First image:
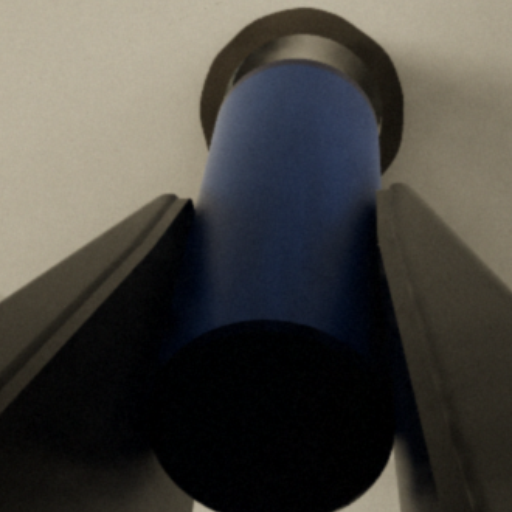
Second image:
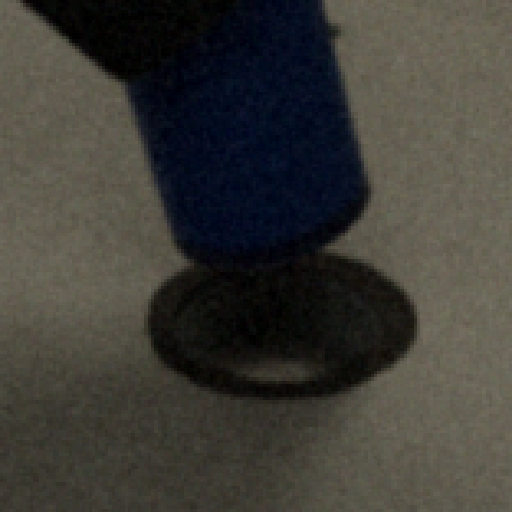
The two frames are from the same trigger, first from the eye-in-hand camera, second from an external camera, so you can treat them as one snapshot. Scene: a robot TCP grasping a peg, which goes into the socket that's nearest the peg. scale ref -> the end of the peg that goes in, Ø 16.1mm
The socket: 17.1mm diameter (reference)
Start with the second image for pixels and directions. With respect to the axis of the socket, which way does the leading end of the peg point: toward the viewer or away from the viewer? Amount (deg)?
Toward, 1 deg

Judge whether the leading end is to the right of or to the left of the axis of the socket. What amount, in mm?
Left, 0.5 mm

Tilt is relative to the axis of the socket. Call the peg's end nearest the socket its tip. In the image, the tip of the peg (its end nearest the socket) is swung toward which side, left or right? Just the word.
right

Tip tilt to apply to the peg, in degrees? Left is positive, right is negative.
+14°
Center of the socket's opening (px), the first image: [301, 114]
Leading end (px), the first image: [296, 133]
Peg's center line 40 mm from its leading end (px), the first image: [274, 347]
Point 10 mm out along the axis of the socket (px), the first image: [296, 128]
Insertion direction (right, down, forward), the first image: [0.13, -0.20, 0.97]
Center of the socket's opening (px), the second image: [277, 319]
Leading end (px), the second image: [272, 216]
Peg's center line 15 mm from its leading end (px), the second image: [224, 50]
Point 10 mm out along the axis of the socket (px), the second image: [277, 216]
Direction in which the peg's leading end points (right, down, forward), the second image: [0.29, 0.77, 0.57]
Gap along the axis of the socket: 9.9 mm
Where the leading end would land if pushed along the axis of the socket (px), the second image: [272, 319]
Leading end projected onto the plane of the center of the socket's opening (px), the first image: [302, 118]
